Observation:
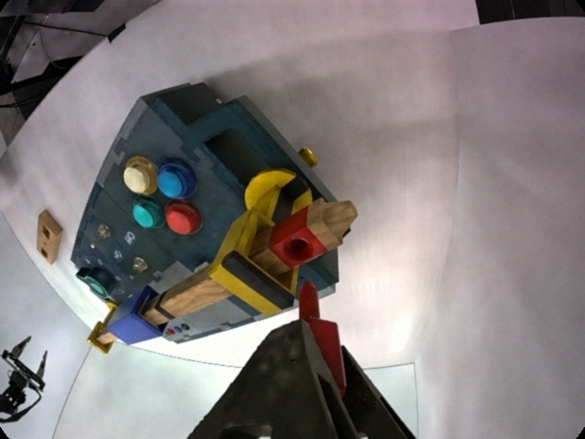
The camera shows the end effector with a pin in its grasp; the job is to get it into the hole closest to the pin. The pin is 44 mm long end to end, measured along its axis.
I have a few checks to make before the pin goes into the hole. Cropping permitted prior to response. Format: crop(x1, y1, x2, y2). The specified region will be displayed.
crop(230, 200, 400, 370)
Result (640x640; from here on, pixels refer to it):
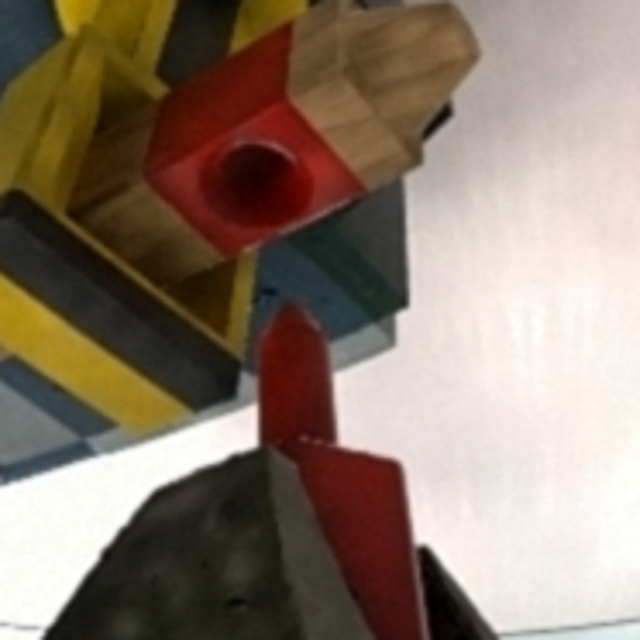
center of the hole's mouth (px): [255, 186]
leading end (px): [291, 313]
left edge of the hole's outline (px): [202, 180]
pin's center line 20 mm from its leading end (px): [300, 476]
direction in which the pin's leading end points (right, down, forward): [0.01, -0.50, 0.86]
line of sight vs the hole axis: 42°
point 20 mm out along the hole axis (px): [235, 328]
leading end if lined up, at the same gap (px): [242, 284]
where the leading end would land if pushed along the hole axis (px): [299, 214]
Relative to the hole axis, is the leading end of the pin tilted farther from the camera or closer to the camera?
farther
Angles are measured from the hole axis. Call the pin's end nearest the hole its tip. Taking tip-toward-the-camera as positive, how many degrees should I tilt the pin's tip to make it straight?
5 degrees
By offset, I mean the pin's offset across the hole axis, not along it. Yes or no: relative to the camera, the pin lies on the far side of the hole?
Yes
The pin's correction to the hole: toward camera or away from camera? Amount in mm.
Toward camera, 3.5 mm.
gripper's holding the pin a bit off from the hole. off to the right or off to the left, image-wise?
to the right
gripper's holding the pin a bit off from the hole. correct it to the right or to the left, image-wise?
to the left
